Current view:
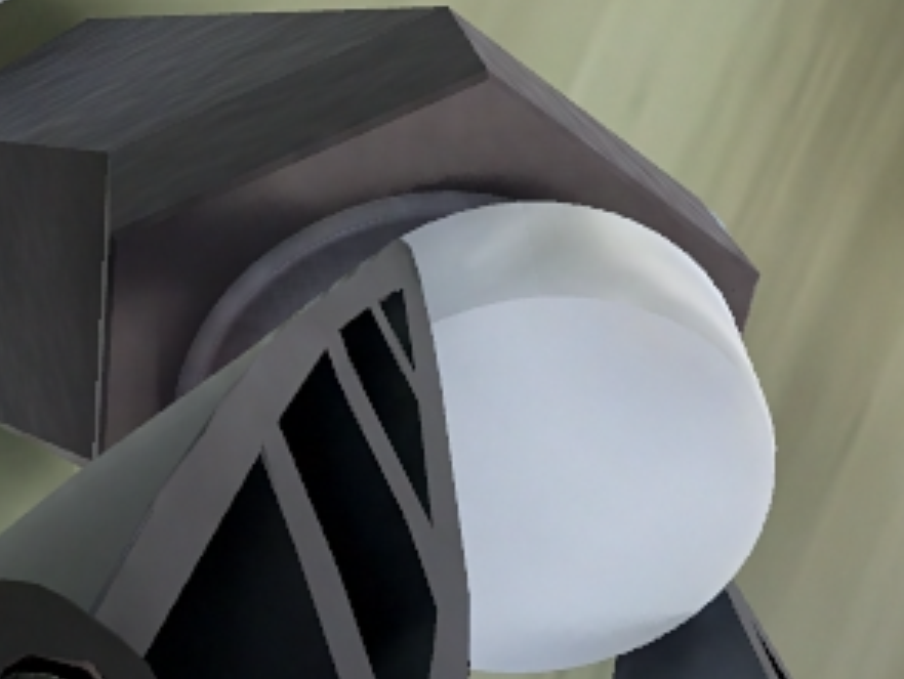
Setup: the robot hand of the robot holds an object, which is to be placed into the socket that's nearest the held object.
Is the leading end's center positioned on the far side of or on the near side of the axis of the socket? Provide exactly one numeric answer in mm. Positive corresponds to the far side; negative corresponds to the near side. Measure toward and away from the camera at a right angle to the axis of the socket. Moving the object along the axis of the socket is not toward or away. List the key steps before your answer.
Leading end at (522, 398), socket at (428, 422)
Gap along the axis ≈ 4.5 mm
Pushed straight in, it lands at (508, 368)
Its miss has a component of 21.8 px to the near side
Scale that way ≈ 11.08 px/mm
Offset = 21.8 / 11.08 = 2.0 mm
So: -2.0
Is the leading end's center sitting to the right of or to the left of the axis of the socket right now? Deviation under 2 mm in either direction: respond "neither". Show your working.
Leading end at (522, 398), socket at (428, 422)
Gap along the axis ≈ 4.5 mm
Pushed straight in, it lands at (508, 368)
Its miss has a component of 94.1 px right
Scale that way ≈ 13.29 px/mm
Offset = 94.1 / 13.29 = 7.1 mm
So: right
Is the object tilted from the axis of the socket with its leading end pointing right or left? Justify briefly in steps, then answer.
Leading end at (522, 398)
10 mm back along its center line: (537, 483)
If it were straight, that would be at (556, 475)
The difference has a component of 20.4 px left
At about 14.9 px/mm, that's 20.4 / 14.9 = 1.4 mm
Its tail end leans asin(1.4 / 10) = 8° that way, so its leading end points right
So: right
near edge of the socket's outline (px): (348, 229)
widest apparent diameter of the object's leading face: 448 px
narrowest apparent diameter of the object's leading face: 365 px
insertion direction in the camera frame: [-0.23, -0.50, 0.83]
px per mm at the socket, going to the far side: 11.0
